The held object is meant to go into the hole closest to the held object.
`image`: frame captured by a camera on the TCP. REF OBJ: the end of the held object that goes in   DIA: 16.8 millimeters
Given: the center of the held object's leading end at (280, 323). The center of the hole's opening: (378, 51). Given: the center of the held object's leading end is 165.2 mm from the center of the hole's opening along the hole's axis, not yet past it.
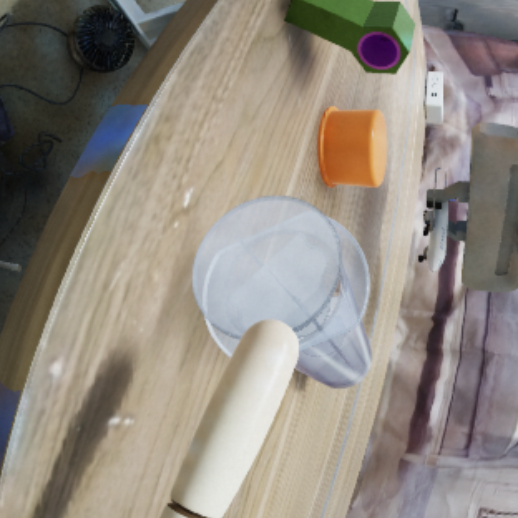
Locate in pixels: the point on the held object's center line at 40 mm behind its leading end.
(218, 457)
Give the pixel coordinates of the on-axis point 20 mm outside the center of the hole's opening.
(373, 67)
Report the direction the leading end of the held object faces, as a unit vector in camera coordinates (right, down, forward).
[0.39, -0.79, 0.48]
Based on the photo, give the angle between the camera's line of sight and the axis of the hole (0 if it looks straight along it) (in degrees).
27.6 degrees
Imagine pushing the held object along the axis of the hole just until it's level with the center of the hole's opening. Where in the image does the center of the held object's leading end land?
(380, 46)
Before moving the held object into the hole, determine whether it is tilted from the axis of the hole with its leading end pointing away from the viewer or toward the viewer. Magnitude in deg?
away, 0.8 degrees
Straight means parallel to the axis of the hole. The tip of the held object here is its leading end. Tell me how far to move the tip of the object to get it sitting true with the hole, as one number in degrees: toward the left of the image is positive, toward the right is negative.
3.1°
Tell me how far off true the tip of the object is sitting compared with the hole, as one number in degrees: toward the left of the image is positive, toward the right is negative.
-3.1°
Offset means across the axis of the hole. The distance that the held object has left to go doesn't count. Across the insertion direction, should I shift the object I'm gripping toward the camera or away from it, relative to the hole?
I should shift it away from the camera.
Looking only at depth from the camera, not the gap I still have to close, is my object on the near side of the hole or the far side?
It's on the near side.
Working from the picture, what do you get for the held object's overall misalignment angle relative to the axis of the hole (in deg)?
3.2 degrees
